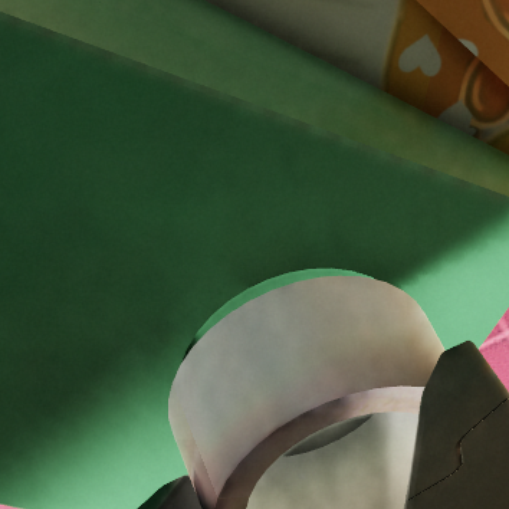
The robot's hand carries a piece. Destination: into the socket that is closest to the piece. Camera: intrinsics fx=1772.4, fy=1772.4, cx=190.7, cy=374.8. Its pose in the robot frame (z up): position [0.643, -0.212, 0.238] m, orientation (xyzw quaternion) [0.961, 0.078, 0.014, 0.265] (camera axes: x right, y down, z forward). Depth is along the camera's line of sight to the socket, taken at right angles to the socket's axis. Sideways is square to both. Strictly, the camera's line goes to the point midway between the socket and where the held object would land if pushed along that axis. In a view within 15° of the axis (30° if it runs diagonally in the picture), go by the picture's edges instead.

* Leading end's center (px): (301, 380)
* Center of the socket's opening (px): (298, 370)
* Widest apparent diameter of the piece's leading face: 278 px
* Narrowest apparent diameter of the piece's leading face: 178 px
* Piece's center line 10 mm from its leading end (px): (328, 438)
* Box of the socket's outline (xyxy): [177, 268, 416, 463]
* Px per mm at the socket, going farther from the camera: 5.2
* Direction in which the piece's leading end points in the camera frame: [-0.28, -0.69, 0.66]
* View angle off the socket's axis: 43.2°
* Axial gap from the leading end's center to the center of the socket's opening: 23 mm
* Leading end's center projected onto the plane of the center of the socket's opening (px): (253, 275)

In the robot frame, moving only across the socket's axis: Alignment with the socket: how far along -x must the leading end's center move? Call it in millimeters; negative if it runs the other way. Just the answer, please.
-9

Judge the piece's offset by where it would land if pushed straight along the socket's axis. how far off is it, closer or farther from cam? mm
closer, 19 mm

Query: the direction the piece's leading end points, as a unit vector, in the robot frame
[-0.33, 0.21, -0.92]

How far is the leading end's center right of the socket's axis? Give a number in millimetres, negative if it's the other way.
0

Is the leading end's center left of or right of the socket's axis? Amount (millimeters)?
0 mm

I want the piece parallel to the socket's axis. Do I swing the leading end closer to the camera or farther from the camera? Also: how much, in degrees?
6.6° farther

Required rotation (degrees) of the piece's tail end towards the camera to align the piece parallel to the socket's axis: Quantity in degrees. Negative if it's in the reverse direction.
6.6

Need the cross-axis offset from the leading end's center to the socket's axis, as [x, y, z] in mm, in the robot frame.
[9.4, -16.2, -4.7]

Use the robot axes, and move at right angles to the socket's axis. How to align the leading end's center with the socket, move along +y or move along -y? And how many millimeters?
16 mm -y

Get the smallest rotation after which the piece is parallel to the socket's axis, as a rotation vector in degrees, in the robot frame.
[-5, -4, 1]
